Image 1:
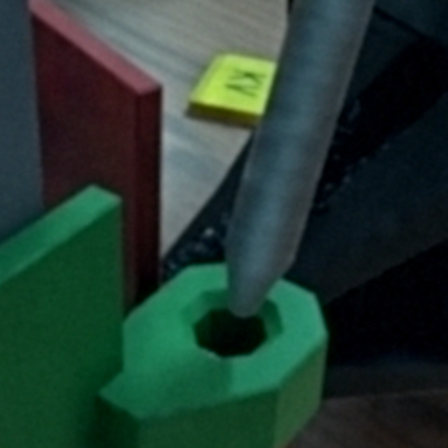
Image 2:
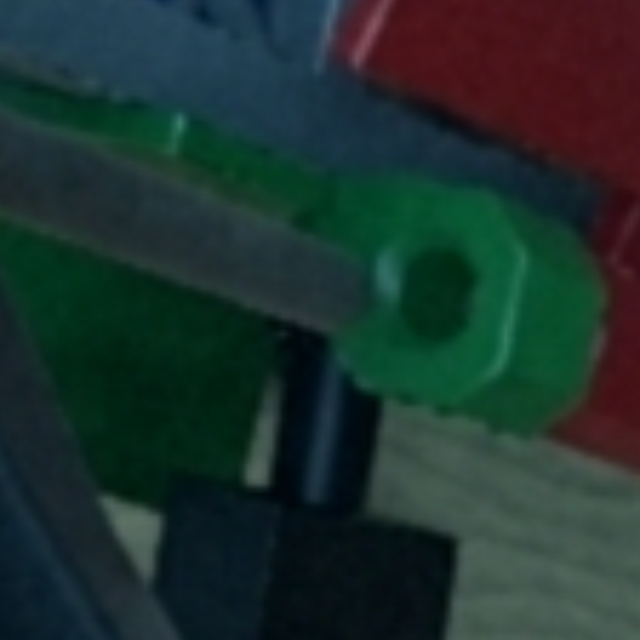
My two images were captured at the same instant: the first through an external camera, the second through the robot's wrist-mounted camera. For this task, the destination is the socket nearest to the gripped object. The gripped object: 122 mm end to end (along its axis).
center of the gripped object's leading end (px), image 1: [240, 312]
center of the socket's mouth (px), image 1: [230, 321]
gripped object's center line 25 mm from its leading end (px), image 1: [321, 41]
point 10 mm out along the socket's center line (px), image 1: [235, 235]
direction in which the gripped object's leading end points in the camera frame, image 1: [-0.30, 0.91, 0.30]
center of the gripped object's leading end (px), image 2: [360, 302]
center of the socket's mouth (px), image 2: [424, 289]
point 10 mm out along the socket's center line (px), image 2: [335, 254]
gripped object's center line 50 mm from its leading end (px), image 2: [51, 181]
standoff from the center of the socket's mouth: 3.9 mm
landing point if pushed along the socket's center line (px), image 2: [395, 315]
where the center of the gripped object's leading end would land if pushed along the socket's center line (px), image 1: [238, 345]
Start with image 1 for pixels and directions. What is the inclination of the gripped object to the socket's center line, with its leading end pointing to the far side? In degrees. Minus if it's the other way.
-14
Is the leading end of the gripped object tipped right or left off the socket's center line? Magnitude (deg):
left, 12 degrees
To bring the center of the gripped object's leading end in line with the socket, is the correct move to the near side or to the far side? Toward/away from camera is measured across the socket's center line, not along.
far side
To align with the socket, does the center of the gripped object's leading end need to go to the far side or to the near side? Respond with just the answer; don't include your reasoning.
far side
